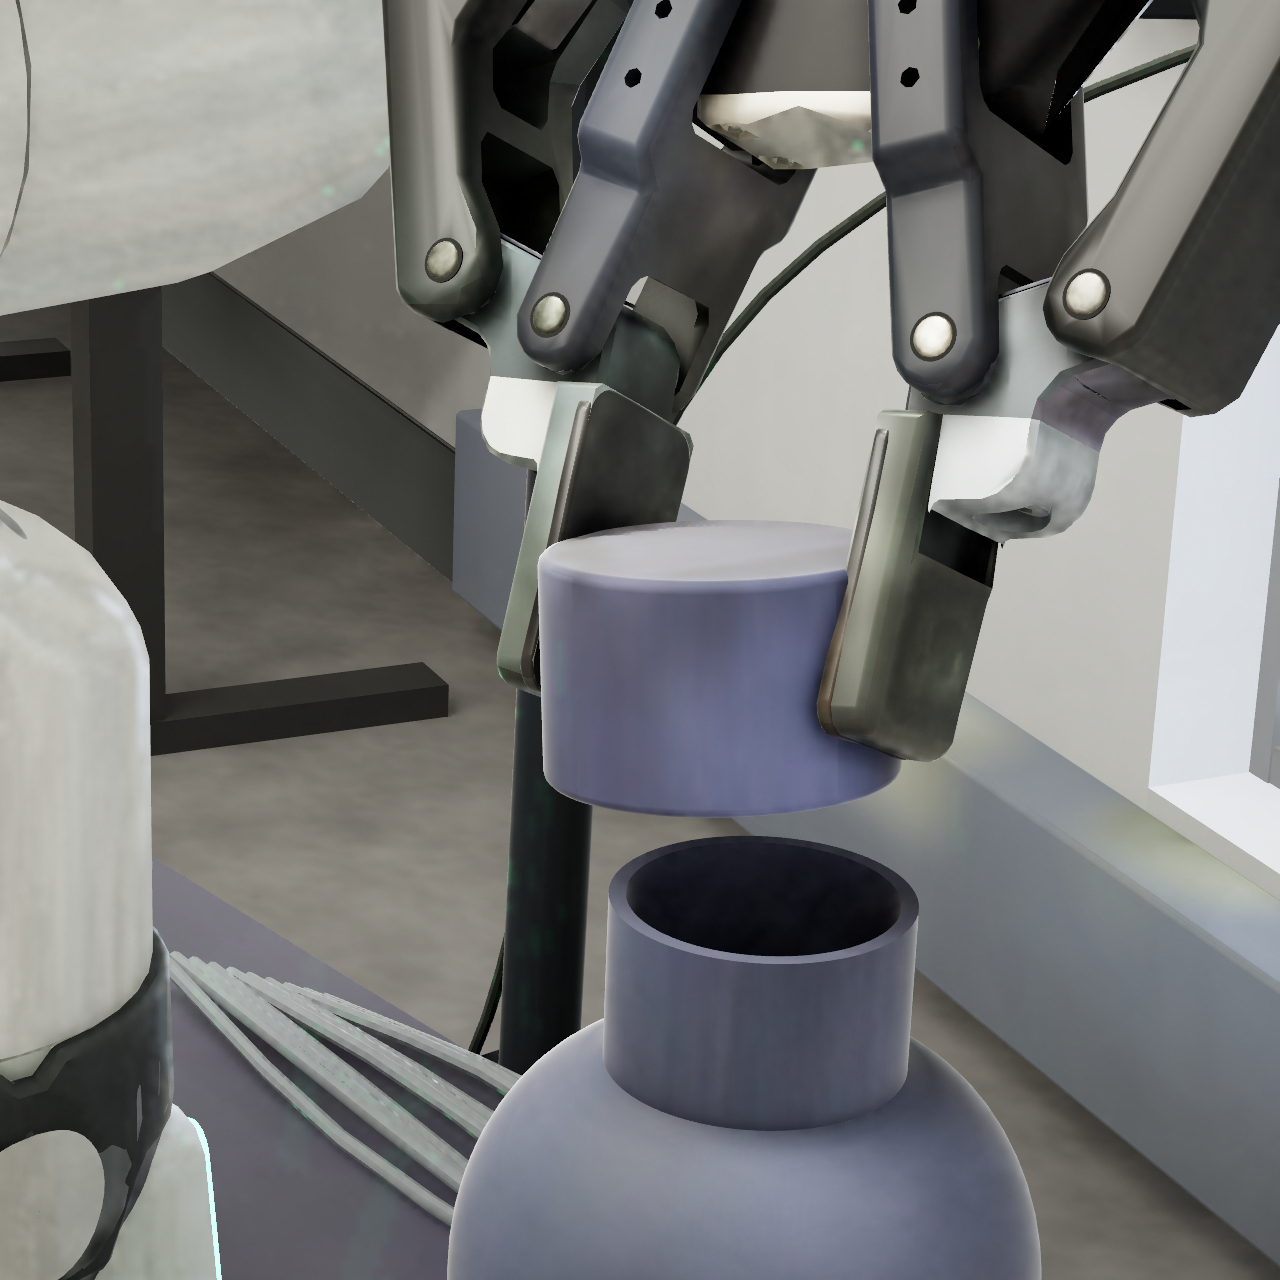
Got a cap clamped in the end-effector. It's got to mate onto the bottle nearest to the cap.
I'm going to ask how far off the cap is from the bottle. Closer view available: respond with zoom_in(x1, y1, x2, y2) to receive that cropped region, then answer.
zoom_in(370, 350, 1090, 1070)
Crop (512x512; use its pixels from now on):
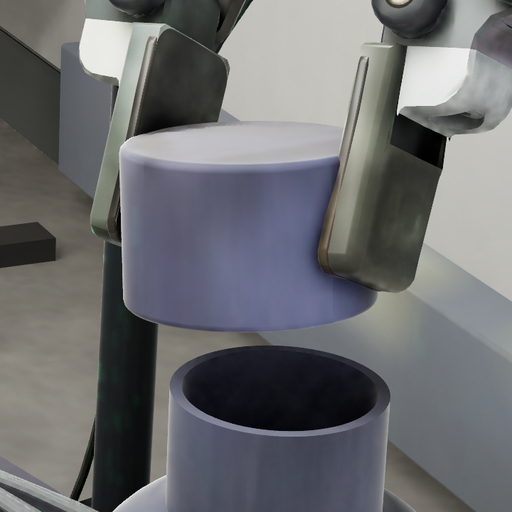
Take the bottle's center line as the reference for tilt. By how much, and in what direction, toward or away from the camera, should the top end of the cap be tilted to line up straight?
8.1° toward the camera
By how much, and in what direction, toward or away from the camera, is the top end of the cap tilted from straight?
8.1° away from the camera
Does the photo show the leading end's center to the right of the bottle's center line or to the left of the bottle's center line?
Left
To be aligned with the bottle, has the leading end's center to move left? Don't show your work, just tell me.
No
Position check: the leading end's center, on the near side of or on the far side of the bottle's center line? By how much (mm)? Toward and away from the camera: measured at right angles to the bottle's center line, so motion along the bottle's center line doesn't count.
9 mm to the far side
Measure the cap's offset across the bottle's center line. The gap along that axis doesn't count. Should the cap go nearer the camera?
Yes
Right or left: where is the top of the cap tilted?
left
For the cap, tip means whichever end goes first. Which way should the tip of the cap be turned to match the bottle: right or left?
Left
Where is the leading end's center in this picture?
(250,302)
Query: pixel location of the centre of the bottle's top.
(279,389)
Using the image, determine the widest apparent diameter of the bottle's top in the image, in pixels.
221
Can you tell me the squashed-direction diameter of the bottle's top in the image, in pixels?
90
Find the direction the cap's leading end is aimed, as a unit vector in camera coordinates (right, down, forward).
[0.02, 0.98, 0.20]
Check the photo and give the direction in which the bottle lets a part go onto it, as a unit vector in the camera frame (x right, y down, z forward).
[-0.04, 0.94, 0.34]
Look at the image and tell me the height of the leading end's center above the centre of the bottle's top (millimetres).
12
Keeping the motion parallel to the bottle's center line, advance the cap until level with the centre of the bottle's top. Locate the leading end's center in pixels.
(247,366)
